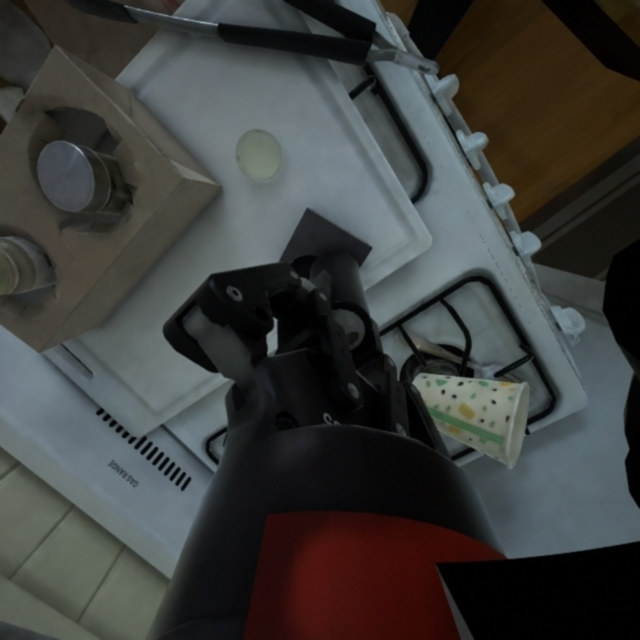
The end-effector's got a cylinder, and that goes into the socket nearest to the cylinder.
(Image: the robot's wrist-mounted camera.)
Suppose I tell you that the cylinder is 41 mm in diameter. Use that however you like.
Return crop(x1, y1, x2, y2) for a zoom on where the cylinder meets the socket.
crop(260, 210, 420, 370)
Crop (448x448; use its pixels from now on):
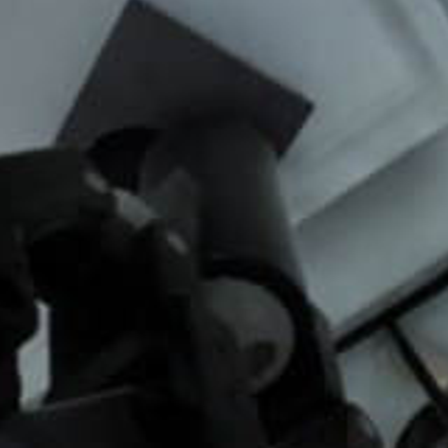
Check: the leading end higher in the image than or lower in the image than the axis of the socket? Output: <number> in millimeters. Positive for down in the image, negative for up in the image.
-7.3
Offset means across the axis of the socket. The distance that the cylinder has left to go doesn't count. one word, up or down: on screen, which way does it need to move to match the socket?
down
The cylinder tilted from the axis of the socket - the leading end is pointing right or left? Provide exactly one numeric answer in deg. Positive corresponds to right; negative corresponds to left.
-1
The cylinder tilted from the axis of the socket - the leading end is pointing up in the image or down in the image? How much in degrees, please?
Up, 9°
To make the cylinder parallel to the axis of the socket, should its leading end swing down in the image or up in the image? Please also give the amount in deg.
Down, 9°
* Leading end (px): (210, 181)
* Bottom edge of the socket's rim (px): (139, 268)
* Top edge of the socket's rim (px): (137, 126)
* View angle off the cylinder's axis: 20°
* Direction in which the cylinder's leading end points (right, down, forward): [0.03, -0.48, 0.88]
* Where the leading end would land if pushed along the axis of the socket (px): (210, 176)
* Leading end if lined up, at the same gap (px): (136, 205)
